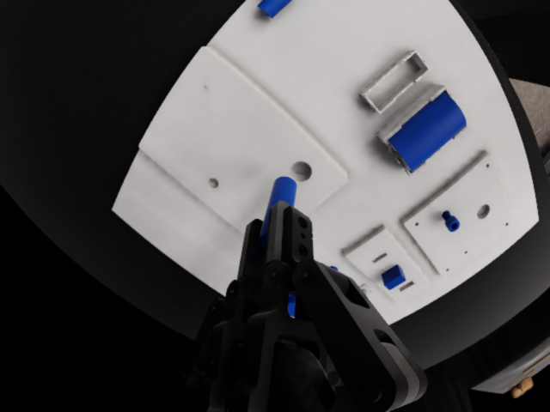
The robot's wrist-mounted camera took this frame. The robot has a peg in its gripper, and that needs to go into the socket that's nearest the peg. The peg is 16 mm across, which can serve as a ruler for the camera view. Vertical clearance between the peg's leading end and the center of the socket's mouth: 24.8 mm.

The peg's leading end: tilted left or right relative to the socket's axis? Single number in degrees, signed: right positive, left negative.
1.6

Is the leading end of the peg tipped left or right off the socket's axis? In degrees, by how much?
right, 1.6°

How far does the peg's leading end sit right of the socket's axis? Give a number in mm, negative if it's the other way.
-9.7

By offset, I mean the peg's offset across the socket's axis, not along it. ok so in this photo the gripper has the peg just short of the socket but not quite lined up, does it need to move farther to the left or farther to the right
farther to the right

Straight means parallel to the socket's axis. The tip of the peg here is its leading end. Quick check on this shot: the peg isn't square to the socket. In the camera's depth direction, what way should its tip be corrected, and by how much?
Away from the camera, 13.6°

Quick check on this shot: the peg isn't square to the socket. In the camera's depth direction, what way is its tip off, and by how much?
Toward the camera, 13.6°
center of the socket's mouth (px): (300, 171)
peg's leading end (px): (285, 185)
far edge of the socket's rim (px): (299, 181)
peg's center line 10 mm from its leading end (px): (283, 195)
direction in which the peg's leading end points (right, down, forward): [0.16, -0.69, 0.70]
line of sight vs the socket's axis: 22.8°
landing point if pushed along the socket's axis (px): (287, 171)
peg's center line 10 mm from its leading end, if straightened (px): (284, 192)
